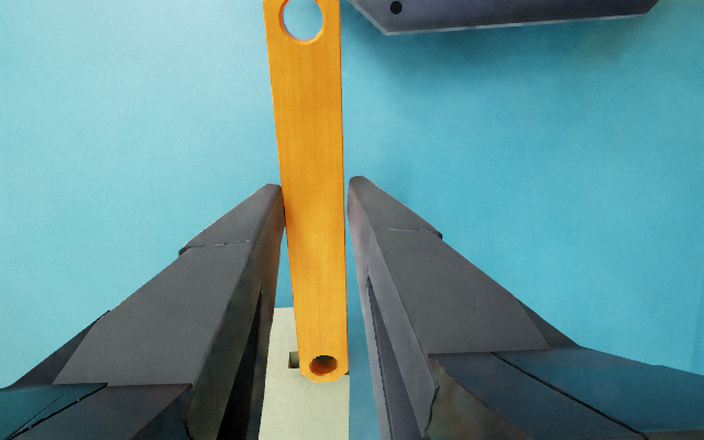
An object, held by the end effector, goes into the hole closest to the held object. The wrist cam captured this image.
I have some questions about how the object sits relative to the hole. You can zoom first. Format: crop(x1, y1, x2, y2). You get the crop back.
crop(220, 200, 430, 410)
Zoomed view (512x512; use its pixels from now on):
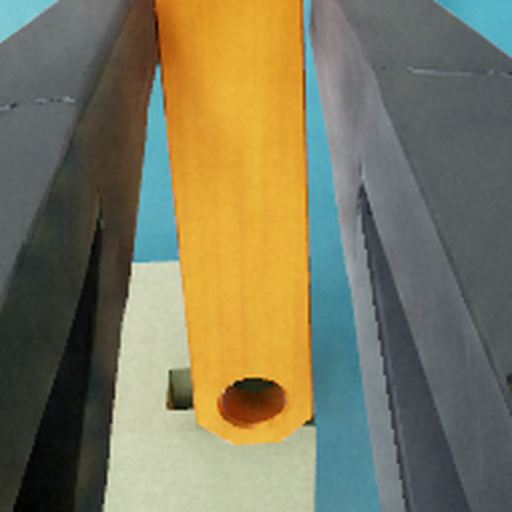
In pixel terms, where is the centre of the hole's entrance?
(223, 387)
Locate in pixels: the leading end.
(256, 425)
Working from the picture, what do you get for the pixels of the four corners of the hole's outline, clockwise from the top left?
(169, 368), (278, 364), (280, 405), (165, 410)
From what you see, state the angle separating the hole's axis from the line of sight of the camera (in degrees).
39°
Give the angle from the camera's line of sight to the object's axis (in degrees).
41°
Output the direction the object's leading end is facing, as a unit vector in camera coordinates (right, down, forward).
[0.01, 0.88, 0.48]
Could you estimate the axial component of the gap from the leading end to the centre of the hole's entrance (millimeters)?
2.1 mm
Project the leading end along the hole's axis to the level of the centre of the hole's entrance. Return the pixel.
(256, 435)
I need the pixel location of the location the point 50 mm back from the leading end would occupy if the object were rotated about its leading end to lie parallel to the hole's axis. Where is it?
(246, 97)
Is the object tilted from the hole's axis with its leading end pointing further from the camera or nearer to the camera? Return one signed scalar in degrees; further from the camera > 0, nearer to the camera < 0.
-4
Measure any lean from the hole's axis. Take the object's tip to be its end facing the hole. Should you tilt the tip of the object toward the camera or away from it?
away
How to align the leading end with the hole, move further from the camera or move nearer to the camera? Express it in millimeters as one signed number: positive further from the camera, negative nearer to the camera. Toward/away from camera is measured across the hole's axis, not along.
7.8
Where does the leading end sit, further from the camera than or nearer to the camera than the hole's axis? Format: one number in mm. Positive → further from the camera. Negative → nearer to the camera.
-7.8
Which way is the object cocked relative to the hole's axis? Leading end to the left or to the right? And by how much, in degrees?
right, 1°
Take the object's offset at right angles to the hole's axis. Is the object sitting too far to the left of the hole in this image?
No
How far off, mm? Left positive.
-3.9 mm
